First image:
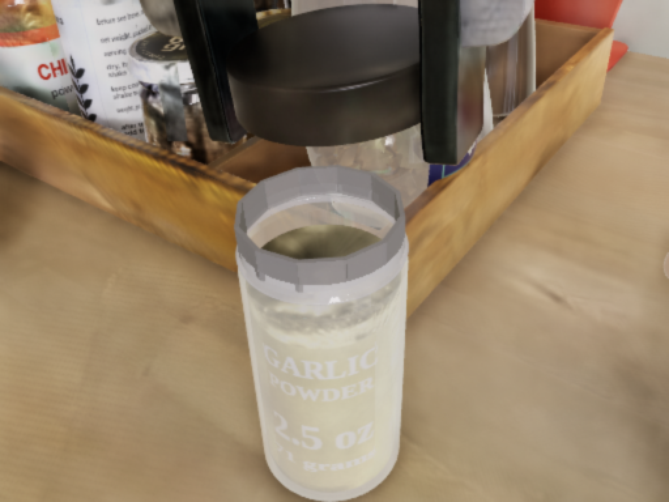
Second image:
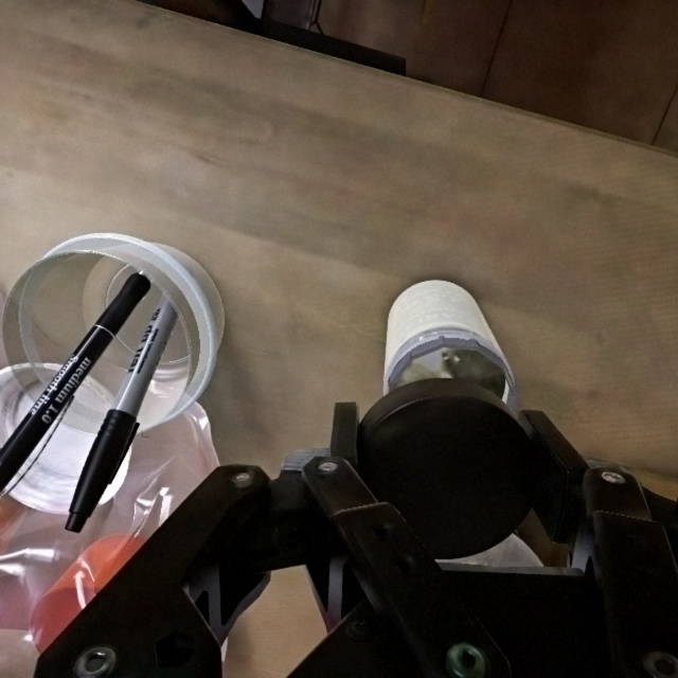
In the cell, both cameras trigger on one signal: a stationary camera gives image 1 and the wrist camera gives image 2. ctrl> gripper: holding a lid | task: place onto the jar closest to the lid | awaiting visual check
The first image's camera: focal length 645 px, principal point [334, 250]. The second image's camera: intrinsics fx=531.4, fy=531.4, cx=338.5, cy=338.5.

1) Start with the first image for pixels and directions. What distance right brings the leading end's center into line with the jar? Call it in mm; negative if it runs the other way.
-8.0
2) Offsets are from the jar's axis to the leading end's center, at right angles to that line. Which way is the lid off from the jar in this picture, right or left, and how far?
Right, 8.0 mm
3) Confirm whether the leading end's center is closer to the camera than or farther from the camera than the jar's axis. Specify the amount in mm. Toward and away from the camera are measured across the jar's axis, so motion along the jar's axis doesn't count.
closer, 0.5 mm
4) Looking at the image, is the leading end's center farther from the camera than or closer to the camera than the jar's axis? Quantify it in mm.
closer, 0.5 mm
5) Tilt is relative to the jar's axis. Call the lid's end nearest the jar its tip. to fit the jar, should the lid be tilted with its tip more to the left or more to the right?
left
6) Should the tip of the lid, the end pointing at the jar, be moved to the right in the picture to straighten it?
No
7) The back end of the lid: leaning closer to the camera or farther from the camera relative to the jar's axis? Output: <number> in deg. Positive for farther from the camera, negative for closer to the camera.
1.1
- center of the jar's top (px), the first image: [318, 208]
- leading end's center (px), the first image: [342, 95]
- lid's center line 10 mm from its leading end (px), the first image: [337, 54]
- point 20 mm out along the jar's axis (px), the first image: [313, 142]
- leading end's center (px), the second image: [438, 458]
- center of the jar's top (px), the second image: [452, 405]
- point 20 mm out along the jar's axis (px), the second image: [459, 431]
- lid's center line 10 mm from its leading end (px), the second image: [444, 475]
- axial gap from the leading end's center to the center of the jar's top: 32.2 mm
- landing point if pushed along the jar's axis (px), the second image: [430, 412]
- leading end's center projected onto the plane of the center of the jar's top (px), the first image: [348, 207]
